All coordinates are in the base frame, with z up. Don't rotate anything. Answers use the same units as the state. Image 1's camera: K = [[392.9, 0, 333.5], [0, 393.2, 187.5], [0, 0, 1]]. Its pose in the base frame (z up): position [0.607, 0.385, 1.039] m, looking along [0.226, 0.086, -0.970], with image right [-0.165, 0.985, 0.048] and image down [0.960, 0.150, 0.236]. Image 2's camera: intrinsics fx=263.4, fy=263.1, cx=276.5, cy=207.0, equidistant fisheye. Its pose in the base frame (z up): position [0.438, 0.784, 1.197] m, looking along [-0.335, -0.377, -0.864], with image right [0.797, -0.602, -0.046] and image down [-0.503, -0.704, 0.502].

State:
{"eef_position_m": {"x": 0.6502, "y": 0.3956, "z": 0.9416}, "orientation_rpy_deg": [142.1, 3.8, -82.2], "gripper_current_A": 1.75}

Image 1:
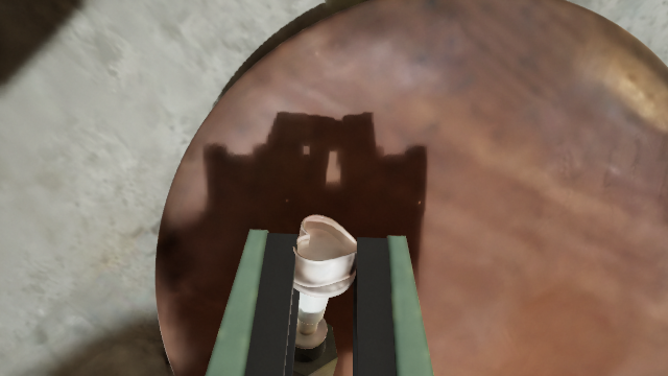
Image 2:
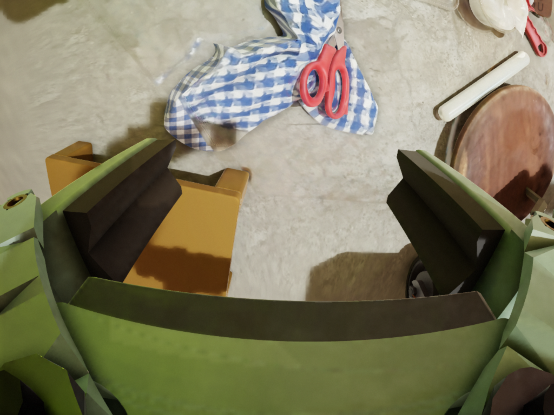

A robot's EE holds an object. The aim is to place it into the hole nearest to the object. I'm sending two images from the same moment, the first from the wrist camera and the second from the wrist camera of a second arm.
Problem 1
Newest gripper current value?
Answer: 1.75 A
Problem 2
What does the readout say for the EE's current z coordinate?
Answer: 0.9416 m
